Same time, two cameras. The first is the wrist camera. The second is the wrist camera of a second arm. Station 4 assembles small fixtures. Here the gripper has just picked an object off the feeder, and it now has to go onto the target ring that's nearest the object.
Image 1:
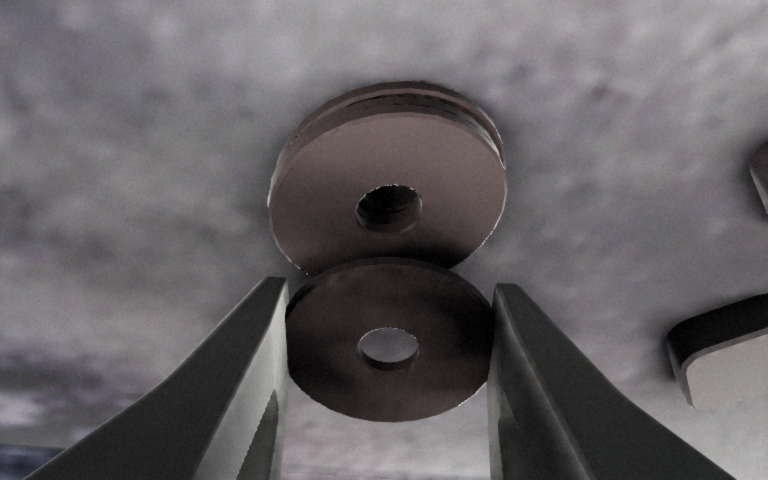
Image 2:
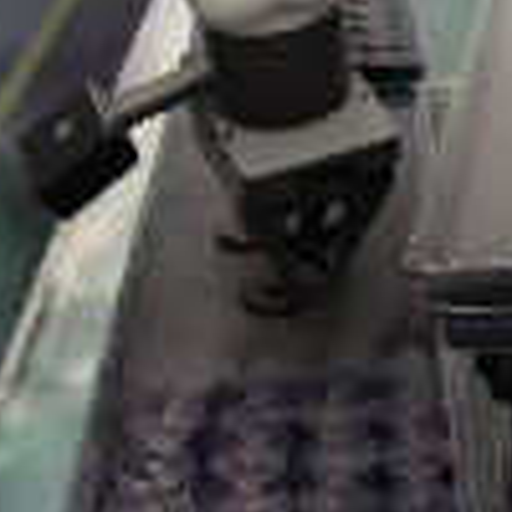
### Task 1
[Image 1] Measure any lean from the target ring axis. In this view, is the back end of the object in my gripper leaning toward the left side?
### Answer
Yes

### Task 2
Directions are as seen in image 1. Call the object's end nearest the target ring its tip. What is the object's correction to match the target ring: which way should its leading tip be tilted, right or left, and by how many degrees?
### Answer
Left, 8 degrees

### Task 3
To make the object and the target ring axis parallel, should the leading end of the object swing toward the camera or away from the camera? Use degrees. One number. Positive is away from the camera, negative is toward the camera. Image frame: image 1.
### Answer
-9

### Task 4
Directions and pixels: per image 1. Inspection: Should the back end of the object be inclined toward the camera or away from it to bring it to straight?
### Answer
The back end should be inclined 9° away from the camera.

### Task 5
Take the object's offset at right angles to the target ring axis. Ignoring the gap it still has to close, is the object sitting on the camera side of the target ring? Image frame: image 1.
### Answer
No

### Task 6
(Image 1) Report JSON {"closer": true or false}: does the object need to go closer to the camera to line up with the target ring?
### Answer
{"closer": true}

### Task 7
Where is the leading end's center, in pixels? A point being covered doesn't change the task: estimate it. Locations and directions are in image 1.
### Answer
(389, 339)

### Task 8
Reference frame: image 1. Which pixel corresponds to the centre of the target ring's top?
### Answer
(389, 211)

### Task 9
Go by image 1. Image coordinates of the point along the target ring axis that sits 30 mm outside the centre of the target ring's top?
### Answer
(435, 422)

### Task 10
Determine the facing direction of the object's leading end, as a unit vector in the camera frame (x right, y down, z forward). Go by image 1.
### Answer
[0.02, -0.62, 0.79]

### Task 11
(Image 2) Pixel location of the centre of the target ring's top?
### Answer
(272, 291)

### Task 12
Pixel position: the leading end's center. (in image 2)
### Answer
(313, 274)

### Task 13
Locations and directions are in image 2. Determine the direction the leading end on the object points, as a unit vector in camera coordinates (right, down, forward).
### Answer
[0.05, 0.81, 0.59]

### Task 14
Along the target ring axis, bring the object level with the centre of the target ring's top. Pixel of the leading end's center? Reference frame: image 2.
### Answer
(313, 283)

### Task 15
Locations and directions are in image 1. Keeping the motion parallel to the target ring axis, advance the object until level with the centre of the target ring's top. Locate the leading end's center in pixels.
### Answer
(384, 313)
